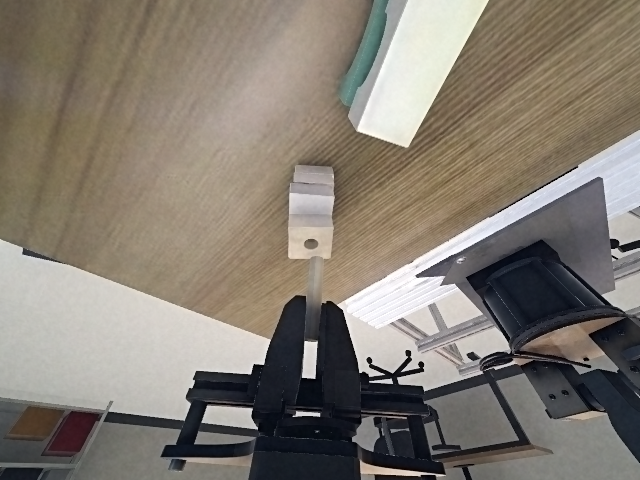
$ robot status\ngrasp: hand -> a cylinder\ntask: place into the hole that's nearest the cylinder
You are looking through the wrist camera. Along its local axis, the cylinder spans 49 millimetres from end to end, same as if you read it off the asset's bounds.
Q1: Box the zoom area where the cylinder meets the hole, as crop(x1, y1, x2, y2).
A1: crop(260, 210, 360, 310)
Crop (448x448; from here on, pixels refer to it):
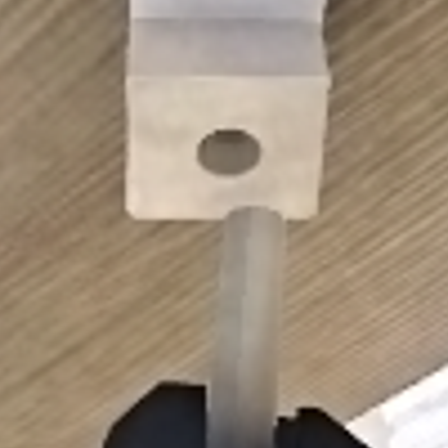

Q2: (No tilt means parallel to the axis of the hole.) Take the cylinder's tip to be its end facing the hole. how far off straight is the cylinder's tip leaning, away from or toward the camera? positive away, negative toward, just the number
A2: -16°

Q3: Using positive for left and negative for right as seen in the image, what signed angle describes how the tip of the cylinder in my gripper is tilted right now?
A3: -7°
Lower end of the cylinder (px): x=255, y=220
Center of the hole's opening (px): x=229, y=154
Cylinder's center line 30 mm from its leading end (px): x=241, y=426
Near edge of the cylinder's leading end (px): x=254, y=205
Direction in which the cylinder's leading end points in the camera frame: [0.06, -0.84, 0.53]
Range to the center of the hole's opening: 16.0 cm
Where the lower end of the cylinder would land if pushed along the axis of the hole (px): x=251, y=157
